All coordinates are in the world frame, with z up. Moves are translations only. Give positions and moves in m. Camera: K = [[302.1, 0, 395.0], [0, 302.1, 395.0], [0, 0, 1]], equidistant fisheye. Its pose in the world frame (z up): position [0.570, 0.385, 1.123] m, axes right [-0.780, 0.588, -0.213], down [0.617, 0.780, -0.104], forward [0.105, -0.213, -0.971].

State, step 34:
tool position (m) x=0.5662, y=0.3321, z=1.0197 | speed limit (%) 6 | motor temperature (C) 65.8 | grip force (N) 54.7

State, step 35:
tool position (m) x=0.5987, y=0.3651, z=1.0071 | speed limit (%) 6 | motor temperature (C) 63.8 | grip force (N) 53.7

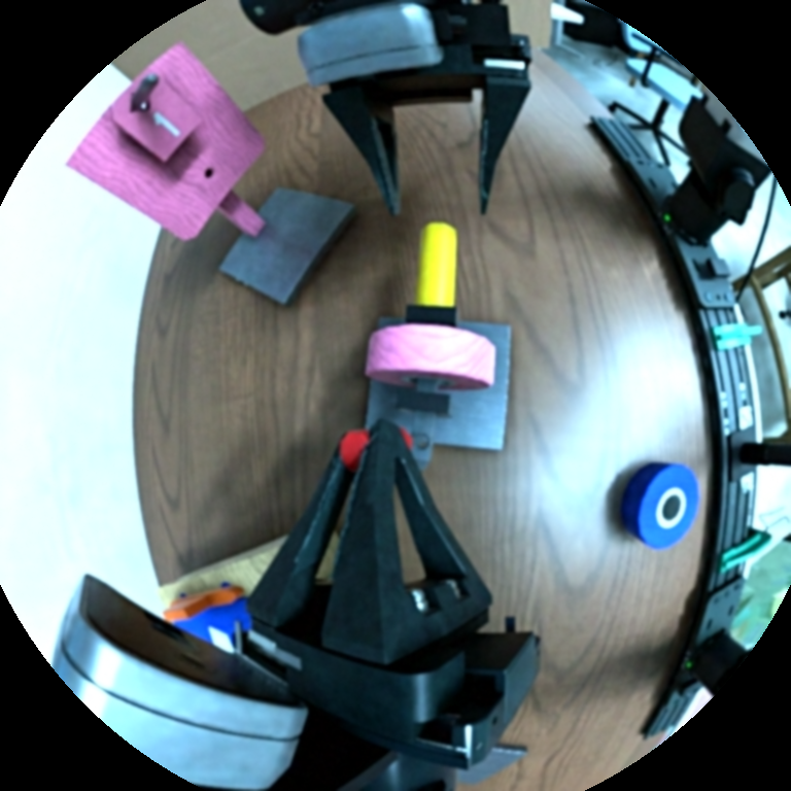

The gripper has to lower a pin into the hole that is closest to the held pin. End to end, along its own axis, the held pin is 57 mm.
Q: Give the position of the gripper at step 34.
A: x=0.5662, y=0.3321, z=1.0197
